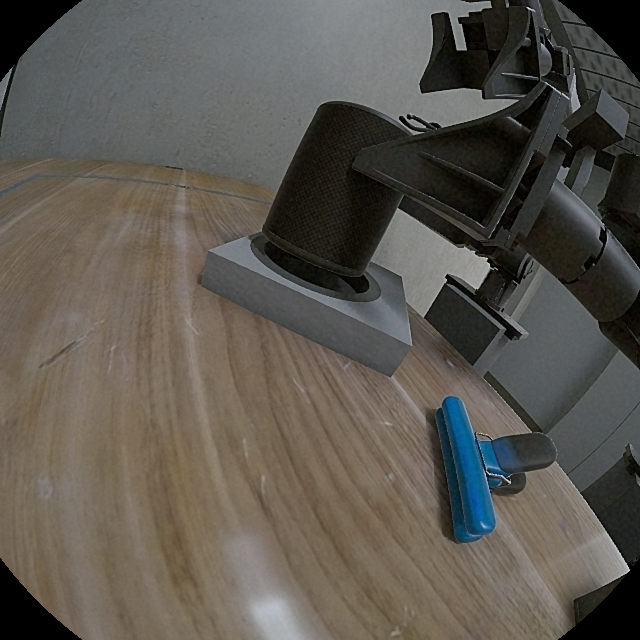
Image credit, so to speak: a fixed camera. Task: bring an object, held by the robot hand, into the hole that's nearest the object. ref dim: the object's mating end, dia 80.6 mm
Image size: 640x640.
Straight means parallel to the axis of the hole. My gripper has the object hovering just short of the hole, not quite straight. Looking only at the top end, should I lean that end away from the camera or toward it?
Toward the camera.
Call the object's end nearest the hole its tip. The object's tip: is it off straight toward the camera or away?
Toward, by 6°.
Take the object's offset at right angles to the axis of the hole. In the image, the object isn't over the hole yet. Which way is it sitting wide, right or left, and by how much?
Left, 6.8 mm
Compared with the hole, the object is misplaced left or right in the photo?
Left
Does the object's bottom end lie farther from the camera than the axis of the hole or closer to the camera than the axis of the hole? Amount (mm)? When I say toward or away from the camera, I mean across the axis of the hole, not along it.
Can't tell exactly from this view: somewhere between 0.0 mm and 10.0 mm farther. A closer look or another angle would help.
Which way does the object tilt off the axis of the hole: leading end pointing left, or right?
Left
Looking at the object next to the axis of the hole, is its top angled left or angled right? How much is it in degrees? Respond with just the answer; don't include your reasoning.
Right, 2°
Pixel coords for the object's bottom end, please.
(312, 252)
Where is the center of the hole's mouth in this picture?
(318, 263)
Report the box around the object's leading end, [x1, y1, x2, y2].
[261, 231, 360, 278]
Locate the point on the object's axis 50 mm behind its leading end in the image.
(341, 190)
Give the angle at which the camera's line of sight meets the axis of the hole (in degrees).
72°
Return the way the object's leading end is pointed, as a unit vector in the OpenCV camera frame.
[-0.41, 0.83, 0.38]
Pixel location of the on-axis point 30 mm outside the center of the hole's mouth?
(334, 225)
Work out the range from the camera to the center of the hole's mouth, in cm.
19.9 cm
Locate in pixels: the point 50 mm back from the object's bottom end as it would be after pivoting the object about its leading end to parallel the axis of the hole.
(338, 188)
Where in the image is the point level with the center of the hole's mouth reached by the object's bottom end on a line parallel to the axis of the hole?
(310, 258)
